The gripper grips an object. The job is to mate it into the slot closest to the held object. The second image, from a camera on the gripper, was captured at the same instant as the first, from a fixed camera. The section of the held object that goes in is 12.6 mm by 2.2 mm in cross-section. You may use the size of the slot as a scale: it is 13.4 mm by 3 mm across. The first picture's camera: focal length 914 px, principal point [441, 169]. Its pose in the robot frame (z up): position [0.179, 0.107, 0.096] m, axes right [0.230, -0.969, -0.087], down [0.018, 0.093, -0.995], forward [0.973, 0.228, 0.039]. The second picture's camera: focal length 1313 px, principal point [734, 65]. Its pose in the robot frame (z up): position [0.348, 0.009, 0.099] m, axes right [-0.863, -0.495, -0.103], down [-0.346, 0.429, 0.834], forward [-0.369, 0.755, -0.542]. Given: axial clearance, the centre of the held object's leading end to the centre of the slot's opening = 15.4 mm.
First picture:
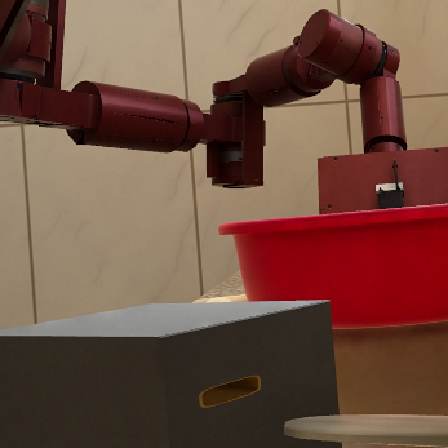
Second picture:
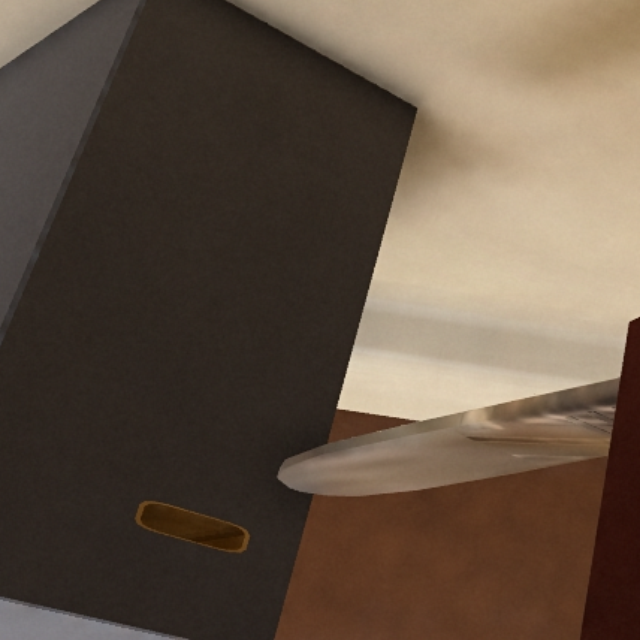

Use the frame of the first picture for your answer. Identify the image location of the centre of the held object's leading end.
[287, 425]
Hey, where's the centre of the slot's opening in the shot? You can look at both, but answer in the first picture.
[231, 391]
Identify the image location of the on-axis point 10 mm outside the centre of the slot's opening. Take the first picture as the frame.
[273, 393]
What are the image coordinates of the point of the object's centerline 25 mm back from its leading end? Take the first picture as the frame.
[417, 429]
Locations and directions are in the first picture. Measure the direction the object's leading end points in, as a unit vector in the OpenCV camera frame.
[-0.87, 0.11, 0.49]
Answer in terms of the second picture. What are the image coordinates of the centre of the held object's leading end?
[296, 483]
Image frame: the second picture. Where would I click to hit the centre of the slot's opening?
[194, 527]
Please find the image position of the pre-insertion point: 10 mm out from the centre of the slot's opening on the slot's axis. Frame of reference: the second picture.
[238, 520]
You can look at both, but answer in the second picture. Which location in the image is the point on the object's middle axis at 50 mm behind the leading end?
[571, 427]
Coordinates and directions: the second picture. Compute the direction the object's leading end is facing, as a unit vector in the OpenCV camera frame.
[-0.71, 0.30, 0.63]
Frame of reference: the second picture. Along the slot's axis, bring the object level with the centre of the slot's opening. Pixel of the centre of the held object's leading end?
[226, 496]
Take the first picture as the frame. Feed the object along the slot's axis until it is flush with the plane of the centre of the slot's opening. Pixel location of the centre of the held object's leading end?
[221, 420]
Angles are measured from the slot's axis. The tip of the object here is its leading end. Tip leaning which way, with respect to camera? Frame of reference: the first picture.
Toward the camera.
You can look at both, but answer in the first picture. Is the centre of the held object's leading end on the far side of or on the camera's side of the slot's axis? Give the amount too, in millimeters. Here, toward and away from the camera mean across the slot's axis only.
Camera's side, 1.5 mm
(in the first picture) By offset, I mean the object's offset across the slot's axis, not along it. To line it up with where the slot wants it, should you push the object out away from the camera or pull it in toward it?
Push out
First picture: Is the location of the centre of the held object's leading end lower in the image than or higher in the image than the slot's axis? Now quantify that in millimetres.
Lower, 5.0 mm
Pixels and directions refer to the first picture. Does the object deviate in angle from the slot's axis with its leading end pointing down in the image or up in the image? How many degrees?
Down, 1.7 degrees
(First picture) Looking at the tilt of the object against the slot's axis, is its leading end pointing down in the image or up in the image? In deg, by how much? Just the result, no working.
Down, 1.7 degrees
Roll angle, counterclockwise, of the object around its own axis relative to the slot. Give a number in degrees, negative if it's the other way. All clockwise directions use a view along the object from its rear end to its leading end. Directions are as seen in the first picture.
-1.1
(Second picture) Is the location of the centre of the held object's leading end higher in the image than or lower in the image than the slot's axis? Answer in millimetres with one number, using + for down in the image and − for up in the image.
-3.0
